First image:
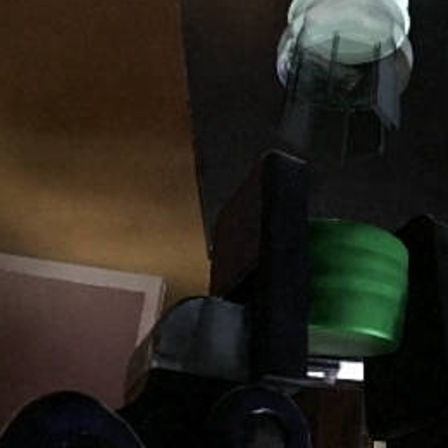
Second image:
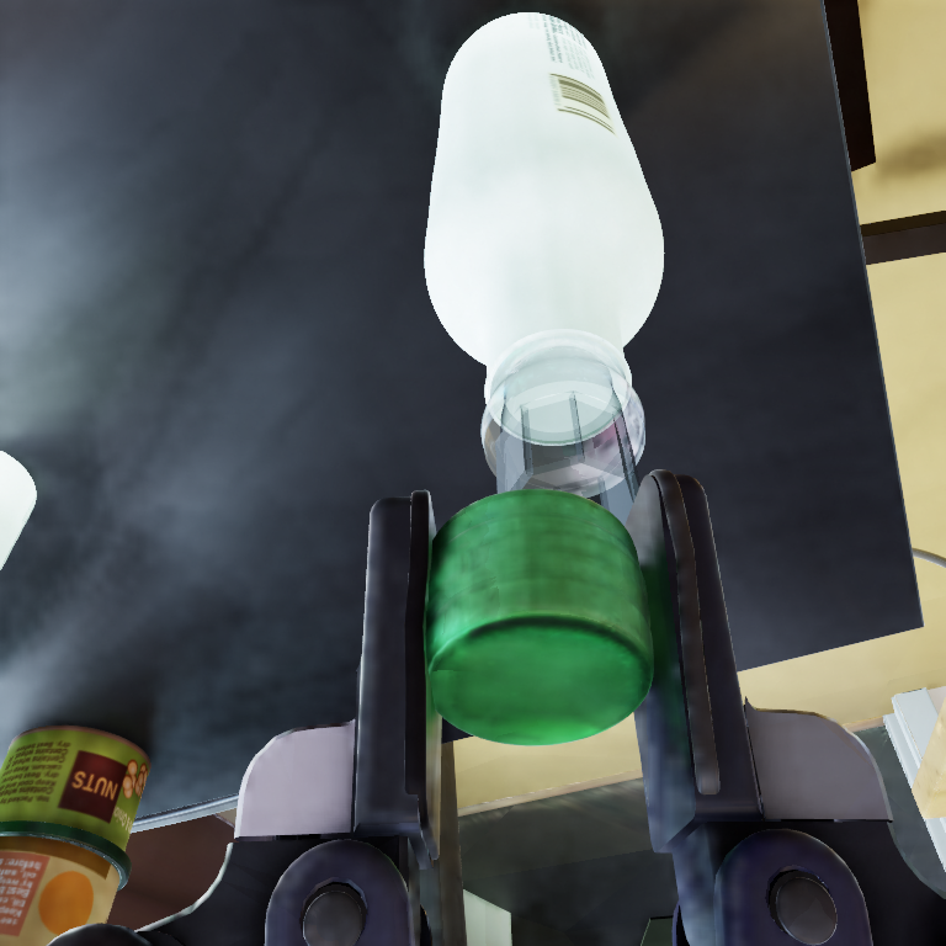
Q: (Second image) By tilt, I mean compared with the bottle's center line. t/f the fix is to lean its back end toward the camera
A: false
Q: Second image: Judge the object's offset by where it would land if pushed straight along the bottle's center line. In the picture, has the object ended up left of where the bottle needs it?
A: Yes
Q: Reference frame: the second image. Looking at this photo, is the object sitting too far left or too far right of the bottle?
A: It's sitting too far left.
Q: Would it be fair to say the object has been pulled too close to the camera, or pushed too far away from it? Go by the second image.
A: pulled
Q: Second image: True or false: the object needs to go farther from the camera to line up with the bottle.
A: True
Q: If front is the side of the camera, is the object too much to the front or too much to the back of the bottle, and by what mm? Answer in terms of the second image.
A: Too much to the front, 9.5 mm.
